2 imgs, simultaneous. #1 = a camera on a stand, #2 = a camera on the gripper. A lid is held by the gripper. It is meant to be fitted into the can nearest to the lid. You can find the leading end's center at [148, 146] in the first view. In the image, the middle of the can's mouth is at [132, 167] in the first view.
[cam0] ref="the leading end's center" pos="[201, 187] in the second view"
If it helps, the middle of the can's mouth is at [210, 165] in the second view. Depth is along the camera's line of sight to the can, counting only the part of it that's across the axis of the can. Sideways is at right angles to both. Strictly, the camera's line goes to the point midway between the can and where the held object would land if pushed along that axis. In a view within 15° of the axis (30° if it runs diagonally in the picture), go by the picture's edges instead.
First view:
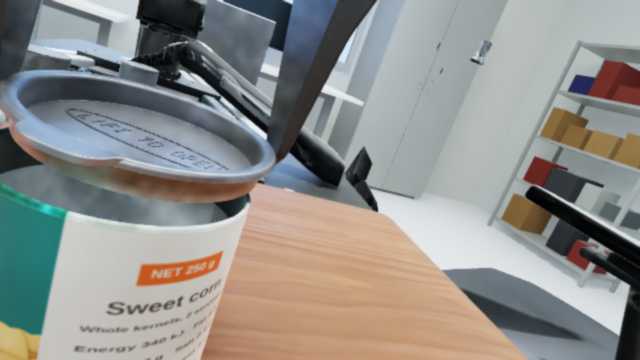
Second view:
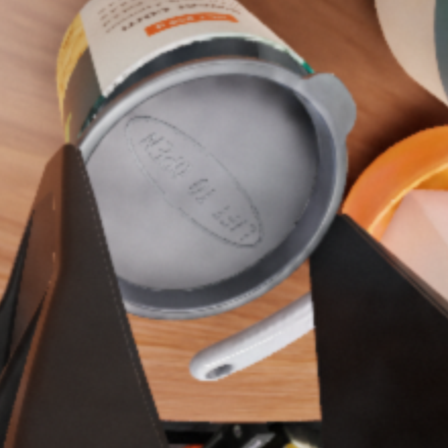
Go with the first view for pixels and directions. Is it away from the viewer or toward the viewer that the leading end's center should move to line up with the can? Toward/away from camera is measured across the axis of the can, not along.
toward
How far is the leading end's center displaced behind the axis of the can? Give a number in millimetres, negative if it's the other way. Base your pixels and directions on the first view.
3.3
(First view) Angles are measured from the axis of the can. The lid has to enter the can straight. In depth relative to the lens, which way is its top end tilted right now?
Toward the lens
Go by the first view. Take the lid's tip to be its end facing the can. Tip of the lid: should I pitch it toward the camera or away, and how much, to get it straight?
Toward, 3°
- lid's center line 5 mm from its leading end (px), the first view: [153, 129]
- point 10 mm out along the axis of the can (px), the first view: [140, 131]
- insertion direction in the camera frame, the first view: [-0.33, 0.91, 0.25]
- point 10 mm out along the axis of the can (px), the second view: [224, 190]
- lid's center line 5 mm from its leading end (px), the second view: [208, 199]
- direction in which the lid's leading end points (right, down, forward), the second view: [-0.38, -0.39, 0.84]
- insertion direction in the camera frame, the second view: [-0.36, -0.44, 0.82]
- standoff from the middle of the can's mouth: 5.5 mm
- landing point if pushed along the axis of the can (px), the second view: [194, 174]
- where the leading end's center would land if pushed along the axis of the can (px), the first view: [144, 165]
